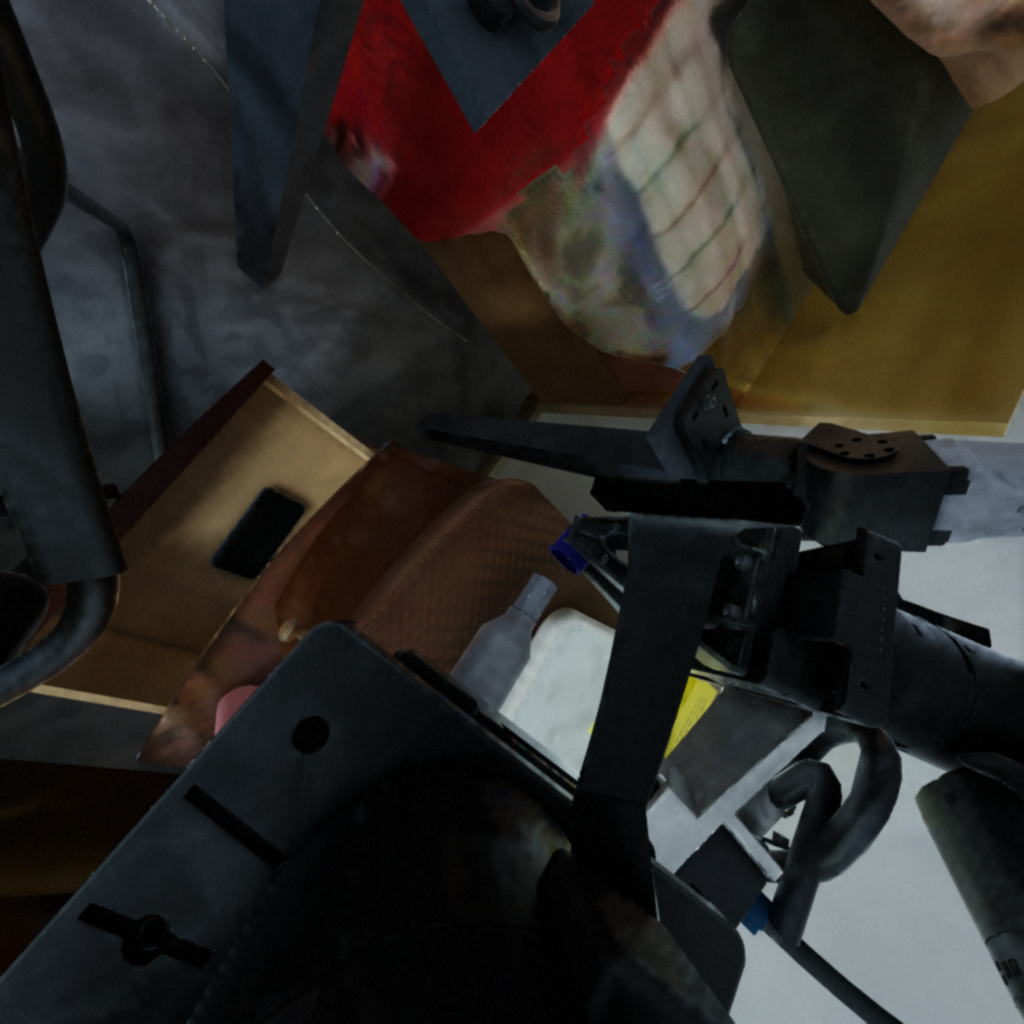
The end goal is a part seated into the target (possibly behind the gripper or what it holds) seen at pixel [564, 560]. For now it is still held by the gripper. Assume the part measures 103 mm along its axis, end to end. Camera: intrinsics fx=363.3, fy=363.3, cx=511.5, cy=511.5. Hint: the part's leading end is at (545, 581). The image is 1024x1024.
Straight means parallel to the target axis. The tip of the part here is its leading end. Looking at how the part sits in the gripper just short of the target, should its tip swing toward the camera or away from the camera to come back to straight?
Its tip should swing 3.6° toward the camera.
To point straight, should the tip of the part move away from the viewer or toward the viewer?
toward
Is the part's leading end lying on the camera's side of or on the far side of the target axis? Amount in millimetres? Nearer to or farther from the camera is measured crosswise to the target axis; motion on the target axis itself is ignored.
10.4 mm to the far side
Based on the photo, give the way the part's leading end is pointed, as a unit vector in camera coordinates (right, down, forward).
[0.55, -0.76, 0.33]
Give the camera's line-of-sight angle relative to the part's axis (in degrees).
76.4
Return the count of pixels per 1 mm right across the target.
2.2
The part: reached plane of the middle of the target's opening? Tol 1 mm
No
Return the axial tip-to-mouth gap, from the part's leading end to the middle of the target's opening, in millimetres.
10.9
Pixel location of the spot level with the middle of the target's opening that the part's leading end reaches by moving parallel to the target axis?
(560, 565)
